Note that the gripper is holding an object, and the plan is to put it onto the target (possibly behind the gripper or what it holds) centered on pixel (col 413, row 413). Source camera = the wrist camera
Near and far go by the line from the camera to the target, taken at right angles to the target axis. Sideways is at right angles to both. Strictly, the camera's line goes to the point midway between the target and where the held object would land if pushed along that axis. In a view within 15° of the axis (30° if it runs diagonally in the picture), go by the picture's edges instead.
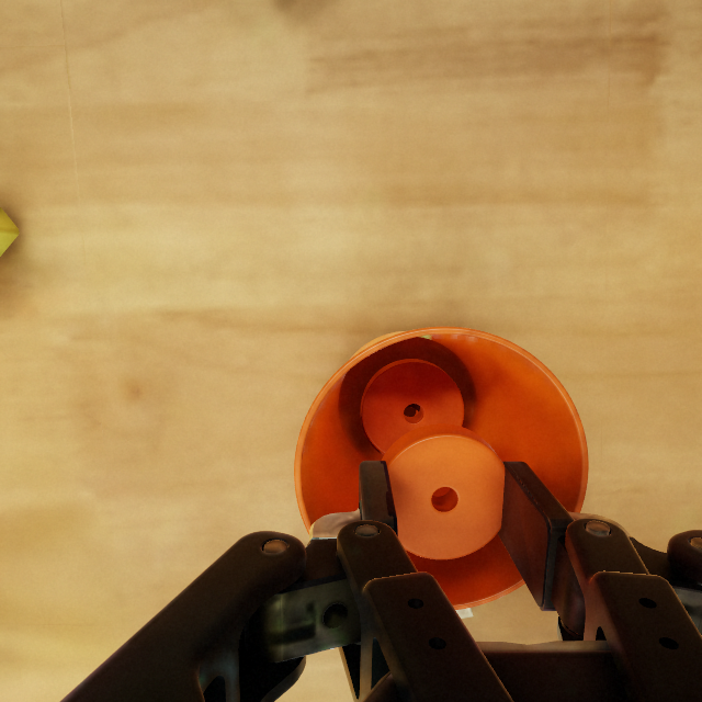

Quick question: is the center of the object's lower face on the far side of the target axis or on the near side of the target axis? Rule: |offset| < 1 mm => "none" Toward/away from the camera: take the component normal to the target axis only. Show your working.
Leading end at [438, 483], target at [413, 413]
Gap along the axis ≈ 43.4 mm
Pushed straight on, it lands at [418, 440]
Its miss has a component of 27.0 px to the far side
Scale that way ≈ 2.69 px/mm
Offset = 27.0 / 2.69 = 10.0 mm
So: far side
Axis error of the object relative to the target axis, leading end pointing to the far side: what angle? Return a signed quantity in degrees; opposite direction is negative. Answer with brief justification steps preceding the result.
If it were straight, the object would be seen about 22° from end-on
It's seen about 26° from end-on
Its rear end leans 26 - 22 = 4° to the far side, so its leading end points to the near side
So: -4
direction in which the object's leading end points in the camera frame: [-0.03, -0.20, 0.98]
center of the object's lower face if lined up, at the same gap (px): [431, 449]
